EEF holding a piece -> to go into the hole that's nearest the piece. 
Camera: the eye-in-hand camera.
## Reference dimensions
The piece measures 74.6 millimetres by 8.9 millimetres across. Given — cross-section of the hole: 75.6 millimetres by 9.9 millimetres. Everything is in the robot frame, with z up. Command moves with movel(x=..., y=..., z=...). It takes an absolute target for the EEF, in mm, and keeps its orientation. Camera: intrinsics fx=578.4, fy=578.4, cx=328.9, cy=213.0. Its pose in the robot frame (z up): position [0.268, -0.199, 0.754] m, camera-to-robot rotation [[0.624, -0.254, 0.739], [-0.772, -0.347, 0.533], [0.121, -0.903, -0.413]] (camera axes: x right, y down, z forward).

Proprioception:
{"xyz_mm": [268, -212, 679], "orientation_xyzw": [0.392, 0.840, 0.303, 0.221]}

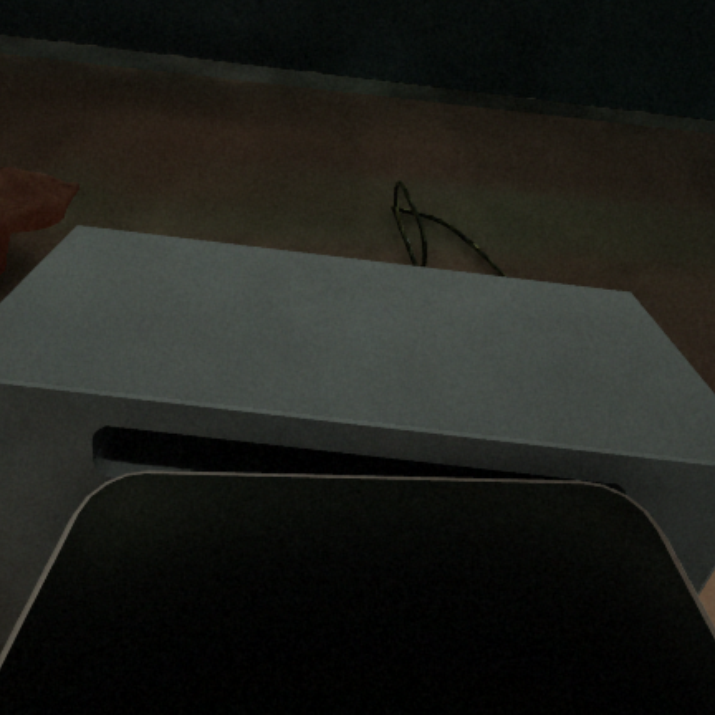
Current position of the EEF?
[268, -212, 679]
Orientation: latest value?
[0.392, 0.840, 0.303, 0.221]
